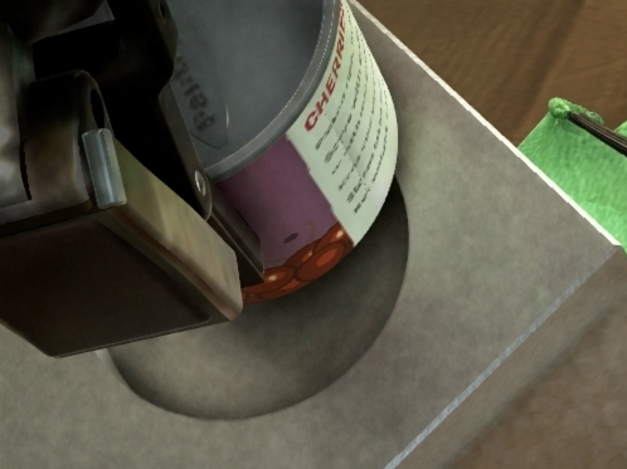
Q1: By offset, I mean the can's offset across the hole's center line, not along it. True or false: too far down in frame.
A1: False

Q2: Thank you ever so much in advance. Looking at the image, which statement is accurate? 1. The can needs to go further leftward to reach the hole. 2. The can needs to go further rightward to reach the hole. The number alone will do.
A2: 1
